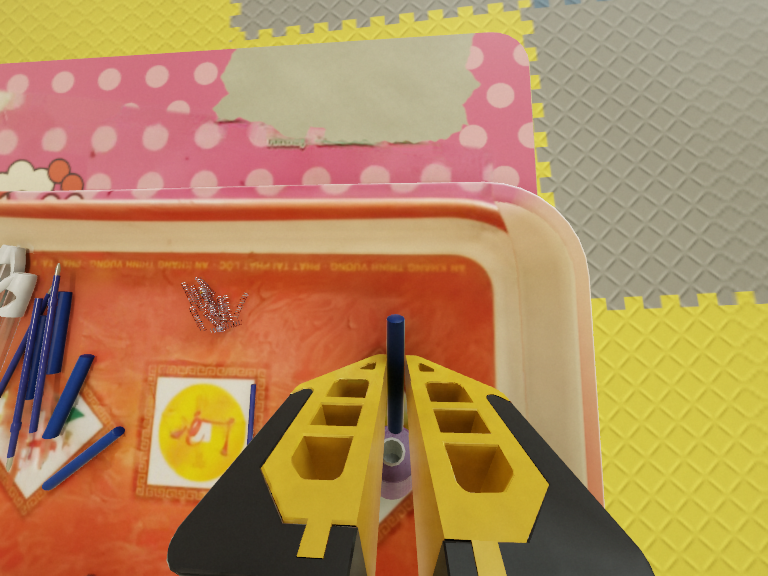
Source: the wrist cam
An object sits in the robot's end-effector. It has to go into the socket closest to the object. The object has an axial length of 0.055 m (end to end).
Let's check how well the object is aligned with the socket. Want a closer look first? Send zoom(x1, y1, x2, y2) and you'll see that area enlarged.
zoom(350, 390, 460, 500)
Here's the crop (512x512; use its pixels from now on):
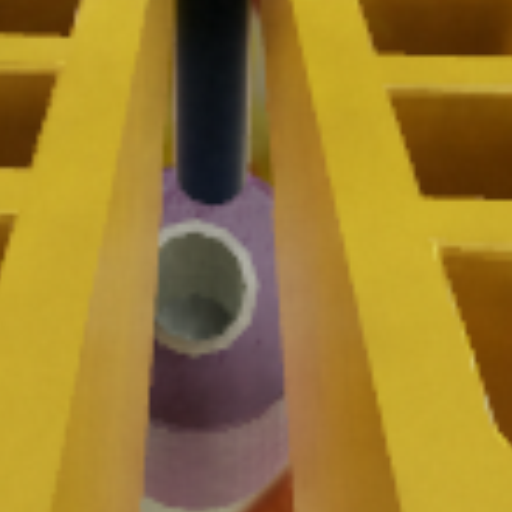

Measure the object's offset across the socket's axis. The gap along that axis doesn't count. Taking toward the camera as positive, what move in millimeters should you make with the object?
2.5 mm

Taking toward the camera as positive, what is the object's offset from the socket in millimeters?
-2.5 mm

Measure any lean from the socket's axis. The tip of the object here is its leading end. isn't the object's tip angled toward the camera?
yes
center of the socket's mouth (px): x=194, y=284
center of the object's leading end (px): x=211, y=175
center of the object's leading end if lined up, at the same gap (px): x=195, y=200
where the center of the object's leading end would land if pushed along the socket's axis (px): x=210, y=258
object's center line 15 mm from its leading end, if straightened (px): x=212, y=68
